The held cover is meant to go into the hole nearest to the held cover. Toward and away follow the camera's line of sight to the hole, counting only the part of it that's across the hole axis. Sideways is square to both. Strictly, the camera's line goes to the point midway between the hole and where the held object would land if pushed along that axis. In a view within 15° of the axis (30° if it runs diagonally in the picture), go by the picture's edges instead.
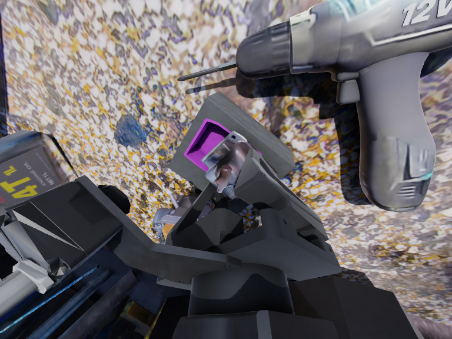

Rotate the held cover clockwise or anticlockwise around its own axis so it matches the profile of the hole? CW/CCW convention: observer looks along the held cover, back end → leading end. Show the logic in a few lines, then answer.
Across its leading end, its midline runs from (218, 143) to (257, 187)
Matched to the hole, that would run from (215, 147) to (261, 184)
So it's rolled about 10° clockwise
Answer: Anticlockwise

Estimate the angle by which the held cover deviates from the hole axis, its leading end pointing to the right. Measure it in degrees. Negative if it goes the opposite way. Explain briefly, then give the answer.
Leading end at (238, 166)
30 mm back along its center line: (231, 179)
If it were straight, that would be at (233, 181)
The difference has a component of 2.3 px to the left
At about 1.03 px/mm, that's 2.3 / 1.03 = 2.2 mm
Its back end leans asin(2.2 / 30) = 4° that way, so its leading end points to the right
Answer: 4

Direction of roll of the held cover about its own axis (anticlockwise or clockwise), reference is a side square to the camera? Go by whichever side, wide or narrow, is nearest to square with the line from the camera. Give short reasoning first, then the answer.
Across its leading end, its midline runs from (218, 143) to (257, 187)
Square to the camera, that would run from (212, 153) to (265, 180)
So it's rolled about 24° clockwise
Answer: Clockwise

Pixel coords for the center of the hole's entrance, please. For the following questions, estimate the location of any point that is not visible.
(220, 155)

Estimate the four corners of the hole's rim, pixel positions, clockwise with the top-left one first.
(210, 116), (260, 155), (229, 187), (185, 155)

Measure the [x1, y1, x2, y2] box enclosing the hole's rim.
[185, 116, 260, 187]

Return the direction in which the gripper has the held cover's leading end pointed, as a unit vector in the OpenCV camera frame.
[0.29, -0.45, 0.84]

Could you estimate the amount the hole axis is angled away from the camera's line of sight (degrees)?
31°

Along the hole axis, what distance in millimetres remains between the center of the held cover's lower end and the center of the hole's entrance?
9.1 mm

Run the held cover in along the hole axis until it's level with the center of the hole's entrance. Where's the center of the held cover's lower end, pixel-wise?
(240, 162)
